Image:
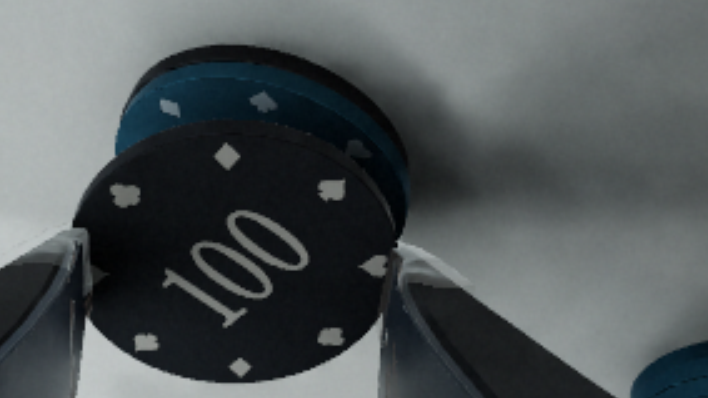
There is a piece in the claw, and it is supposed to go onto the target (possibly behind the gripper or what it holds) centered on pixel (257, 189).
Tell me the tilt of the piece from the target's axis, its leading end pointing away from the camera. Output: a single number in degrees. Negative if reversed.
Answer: +17

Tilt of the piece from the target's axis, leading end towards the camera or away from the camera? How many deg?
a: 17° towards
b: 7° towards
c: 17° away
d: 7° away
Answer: c

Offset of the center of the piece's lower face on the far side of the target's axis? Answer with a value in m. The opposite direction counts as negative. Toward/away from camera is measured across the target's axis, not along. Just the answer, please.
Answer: -0.002

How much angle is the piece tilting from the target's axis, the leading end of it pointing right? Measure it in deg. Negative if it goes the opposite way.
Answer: -11

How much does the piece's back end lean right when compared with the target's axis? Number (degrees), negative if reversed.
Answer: +11

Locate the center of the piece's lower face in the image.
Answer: (234, 253)

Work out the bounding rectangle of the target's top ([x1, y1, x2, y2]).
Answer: [113, 77, 407, 280]

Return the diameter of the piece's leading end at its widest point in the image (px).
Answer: 325

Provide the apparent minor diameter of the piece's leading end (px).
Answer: 248

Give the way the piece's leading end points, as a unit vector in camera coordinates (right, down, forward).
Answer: [-0.04, -0.56, 0.83]

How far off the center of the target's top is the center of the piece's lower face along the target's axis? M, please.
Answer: 0.011 m

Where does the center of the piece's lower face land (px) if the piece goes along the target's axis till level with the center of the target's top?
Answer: (260, 182)

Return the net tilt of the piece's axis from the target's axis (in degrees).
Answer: 20

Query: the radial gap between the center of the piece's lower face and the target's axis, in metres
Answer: 0.002
